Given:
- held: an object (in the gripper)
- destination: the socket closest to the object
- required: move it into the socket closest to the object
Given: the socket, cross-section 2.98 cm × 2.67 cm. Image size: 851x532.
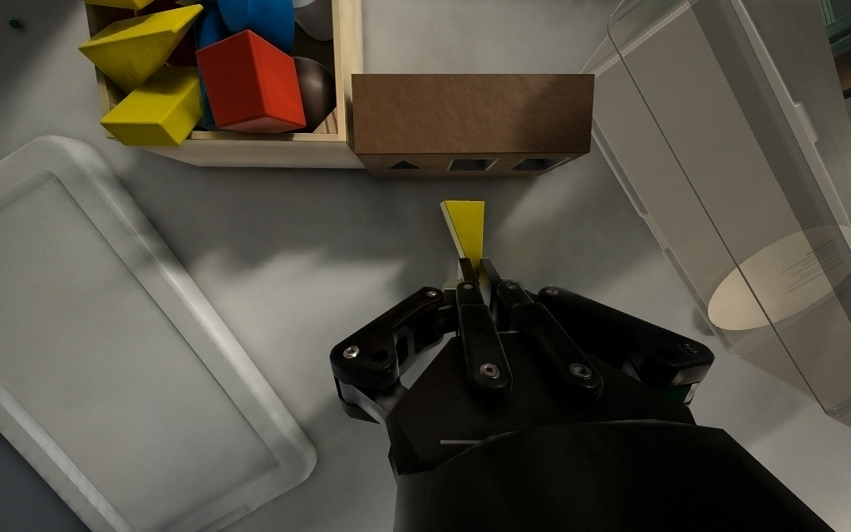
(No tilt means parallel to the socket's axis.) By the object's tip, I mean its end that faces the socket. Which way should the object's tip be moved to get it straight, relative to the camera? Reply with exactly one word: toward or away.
away
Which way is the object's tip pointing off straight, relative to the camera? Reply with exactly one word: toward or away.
toward
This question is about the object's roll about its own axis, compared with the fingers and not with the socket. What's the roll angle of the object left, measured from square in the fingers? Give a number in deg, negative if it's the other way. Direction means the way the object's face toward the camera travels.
-3
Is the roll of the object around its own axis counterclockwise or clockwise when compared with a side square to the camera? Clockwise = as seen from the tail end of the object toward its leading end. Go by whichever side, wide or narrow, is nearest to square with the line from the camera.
Clockwise
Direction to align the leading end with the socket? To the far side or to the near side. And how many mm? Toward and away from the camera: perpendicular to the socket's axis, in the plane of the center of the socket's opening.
Hard to tell from this view: somewhere between 4 mm to the near side and 7 mm to the far side. A closer look or another angle would help.
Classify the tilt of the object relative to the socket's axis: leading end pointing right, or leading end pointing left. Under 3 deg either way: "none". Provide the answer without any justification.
none
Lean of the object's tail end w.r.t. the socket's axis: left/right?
Left
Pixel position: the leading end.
(460, 202)
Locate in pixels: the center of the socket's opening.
(470, 165)
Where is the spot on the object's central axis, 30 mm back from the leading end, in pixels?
(458, 246)
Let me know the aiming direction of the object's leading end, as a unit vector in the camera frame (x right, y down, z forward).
[0.01, -0.98, -0.18]
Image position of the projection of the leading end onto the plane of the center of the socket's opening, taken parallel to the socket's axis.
(460, 163)
